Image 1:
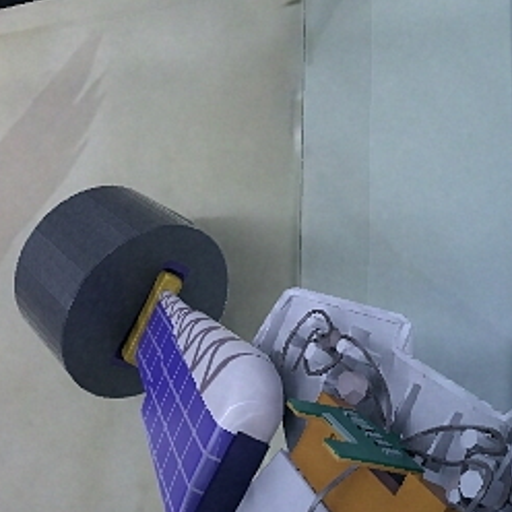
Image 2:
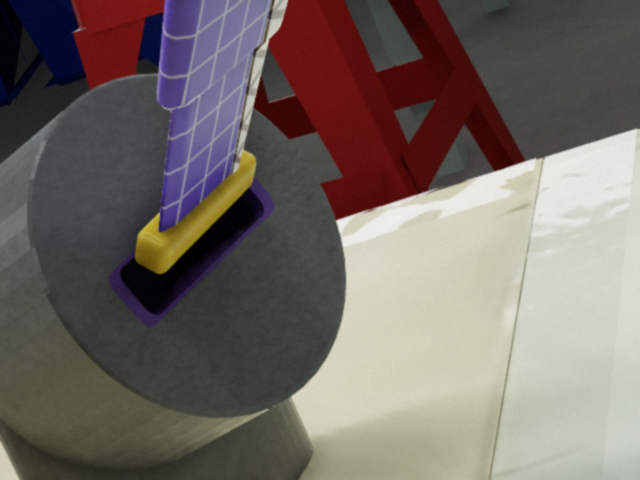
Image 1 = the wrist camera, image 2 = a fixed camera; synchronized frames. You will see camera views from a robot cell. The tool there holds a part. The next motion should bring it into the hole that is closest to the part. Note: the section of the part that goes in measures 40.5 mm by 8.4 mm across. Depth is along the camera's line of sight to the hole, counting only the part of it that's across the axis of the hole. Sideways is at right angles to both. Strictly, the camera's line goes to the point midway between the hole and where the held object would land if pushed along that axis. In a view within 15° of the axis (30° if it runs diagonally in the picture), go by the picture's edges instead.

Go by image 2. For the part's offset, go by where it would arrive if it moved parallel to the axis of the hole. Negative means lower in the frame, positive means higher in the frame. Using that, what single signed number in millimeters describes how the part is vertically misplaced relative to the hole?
+3.4 mm

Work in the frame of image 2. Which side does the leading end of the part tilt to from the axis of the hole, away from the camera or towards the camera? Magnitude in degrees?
away, 1.0°
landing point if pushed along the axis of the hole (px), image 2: [188, 227]
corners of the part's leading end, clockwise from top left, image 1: [161, 268], [179, 276], [137, 360], [120, 352]
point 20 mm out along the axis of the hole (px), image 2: [238, 210]
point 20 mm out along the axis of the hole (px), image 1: [178, 341]

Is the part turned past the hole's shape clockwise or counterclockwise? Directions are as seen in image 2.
counterclockwise

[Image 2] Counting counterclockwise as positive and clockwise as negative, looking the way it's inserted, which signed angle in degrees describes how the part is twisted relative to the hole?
2.2°
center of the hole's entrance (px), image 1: [149, 316]
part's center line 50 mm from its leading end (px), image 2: [222, 59]
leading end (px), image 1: [149, 315]
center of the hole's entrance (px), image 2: [194, 241]
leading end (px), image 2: [194, 223]
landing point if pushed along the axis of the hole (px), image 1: [145, 312]

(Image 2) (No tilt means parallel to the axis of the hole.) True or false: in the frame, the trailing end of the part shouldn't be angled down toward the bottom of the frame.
False

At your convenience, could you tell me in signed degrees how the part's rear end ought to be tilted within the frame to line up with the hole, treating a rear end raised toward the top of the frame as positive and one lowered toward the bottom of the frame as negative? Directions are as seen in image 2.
-30.7°
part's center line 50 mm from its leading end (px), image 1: [174, 357]
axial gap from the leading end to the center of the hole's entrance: 2.6 mm

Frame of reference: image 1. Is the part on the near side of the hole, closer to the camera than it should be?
Yes
